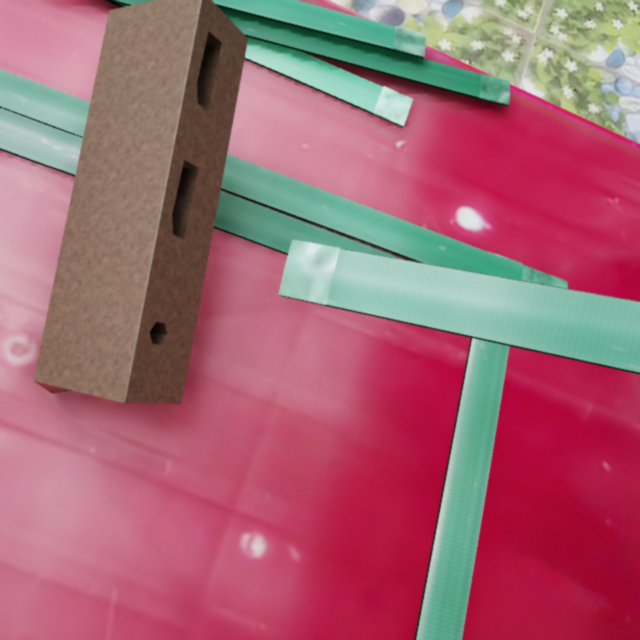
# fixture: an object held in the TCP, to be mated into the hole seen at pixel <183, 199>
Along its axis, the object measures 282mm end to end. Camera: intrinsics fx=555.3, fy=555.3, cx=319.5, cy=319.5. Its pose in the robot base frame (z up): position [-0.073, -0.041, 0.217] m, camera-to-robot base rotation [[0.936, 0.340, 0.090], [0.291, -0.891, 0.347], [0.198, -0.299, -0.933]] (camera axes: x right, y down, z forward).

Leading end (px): (285, 267)
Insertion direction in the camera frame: [-0.88, -0.11, 0.46]
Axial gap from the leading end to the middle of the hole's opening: 0.0273 m
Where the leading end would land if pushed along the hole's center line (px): (206, 261)
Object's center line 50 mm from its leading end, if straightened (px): (472, 281)
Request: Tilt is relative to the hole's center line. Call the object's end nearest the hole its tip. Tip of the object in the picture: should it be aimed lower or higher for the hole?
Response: lower
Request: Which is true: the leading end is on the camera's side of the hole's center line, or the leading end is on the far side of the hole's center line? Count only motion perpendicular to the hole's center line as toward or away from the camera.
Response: Far side
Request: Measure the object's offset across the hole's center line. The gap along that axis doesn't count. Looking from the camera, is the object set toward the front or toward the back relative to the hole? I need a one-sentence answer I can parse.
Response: It is set toward the back.
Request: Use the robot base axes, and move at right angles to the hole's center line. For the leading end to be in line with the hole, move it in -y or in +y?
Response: +y
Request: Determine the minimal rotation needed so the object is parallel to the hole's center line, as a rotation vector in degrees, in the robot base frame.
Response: [-1, -9, 2]
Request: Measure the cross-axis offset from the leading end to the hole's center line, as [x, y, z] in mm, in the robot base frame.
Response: [-9.9, 9.0, 14.2]
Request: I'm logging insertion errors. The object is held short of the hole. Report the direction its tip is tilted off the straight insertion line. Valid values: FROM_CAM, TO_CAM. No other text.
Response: TO_CAM
